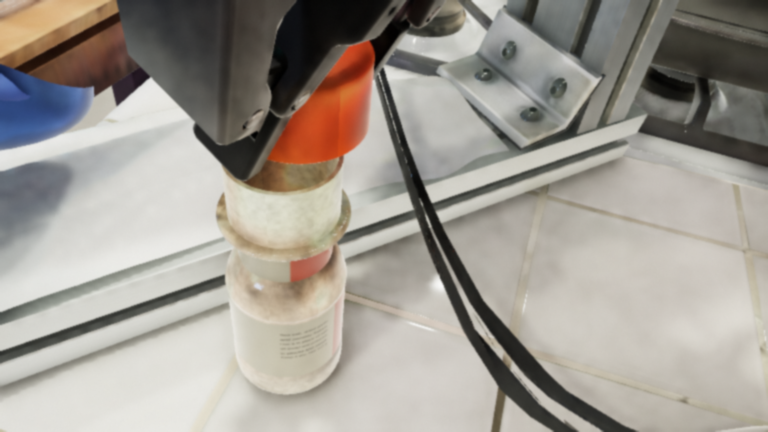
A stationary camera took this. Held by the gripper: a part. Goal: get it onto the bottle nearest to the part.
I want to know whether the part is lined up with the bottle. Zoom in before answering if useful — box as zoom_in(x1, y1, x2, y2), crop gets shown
zoom_in(180, 10, 430, 260)
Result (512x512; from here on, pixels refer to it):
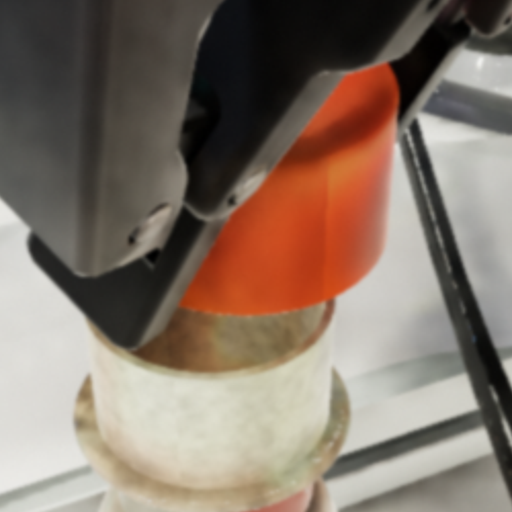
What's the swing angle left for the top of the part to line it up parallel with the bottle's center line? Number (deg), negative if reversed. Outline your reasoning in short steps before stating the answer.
Lower end at (245, 225)
10 mm back along its center line: (244, 168)
If it were straight, that would be at (244, 168)
The difference has a component of 0.6 px left
At about 7.0 px/mm, that's 0.6 / 7.0 = 0.1 mm
Its top leans asin(0.1 / 10) = 1° that way, so its lower end points right
Answer: -1
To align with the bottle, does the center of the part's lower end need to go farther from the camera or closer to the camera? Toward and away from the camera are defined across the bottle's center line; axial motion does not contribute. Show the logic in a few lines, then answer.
Lower end at (245, 225), bottle at (210, 294)
Gap along the axis ≈ 9.1 mm
Pushed straight on, it lands at (245, 273)
Its miss has a component of 21.1 px farther from the camera
Scale that way ≈ 4.12 px/mm
Offset = 21.1 / 4.12 = 5.1 mm
Answer: Closer
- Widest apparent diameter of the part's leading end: 288 px
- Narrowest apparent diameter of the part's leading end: 171 px
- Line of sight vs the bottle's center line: 51°
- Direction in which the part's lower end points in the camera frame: [-0.08, 0.71, 0.70]
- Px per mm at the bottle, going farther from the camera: 4.2
